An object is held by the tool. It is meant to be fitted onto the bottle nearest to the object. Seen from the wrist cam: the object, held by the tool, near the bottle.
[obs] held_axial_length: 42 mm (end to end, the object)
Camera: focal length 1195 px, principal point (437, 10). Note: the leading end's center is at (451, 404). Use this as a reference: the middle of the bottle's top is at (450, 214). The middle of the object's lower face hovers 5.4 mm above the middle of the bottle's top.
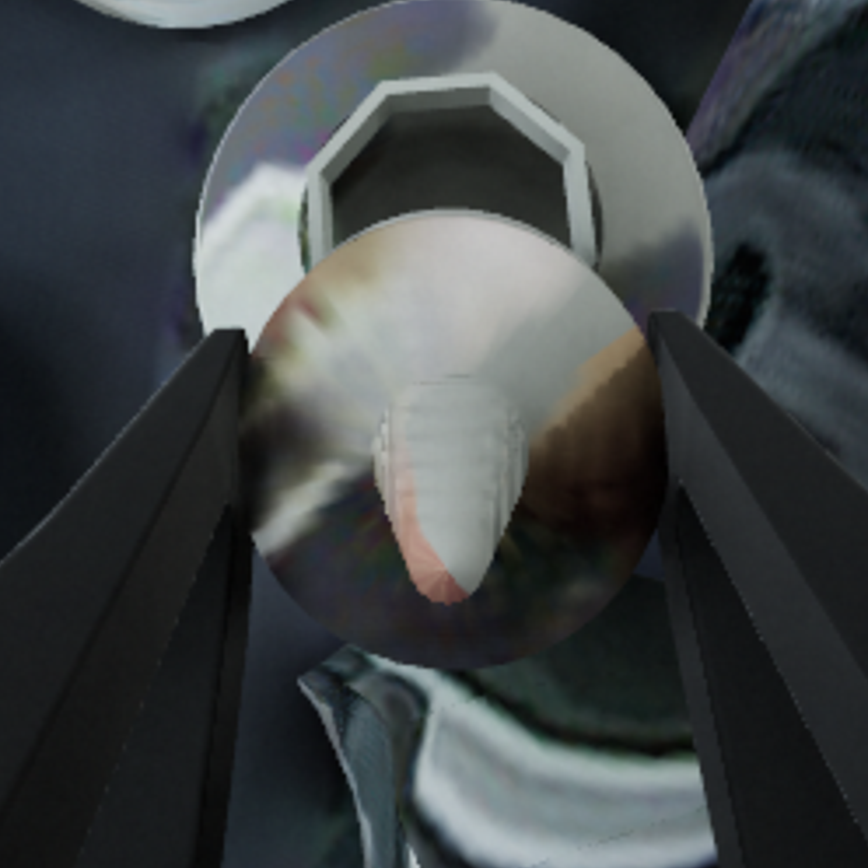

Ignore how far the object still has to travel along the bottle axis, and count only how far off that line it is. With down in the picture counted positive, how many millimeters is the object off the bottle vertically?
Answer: 18.6 mm
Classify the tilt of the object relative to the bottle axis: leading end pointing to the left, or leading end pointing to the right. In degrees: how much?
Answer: 0 degrees
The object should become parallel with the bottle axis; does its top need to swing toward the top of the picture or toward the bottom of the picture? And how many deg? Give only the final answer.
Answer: 11 degrees up
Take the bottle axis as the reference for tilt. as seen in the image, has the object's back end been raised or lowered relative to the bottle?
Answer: it's been lowered.
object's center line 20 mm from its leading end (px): (449, 465)
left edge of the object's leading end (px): (257, 404)
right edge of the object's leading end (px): (647, 405)
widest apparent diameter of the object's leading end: 400 px
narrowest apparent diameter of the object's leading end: 387 px
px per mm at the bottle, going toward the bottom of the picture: 9.7
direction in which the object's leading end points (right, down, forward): [0.02, 0.09, 1.00]
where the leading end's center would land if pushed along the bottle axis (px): (451, 402)
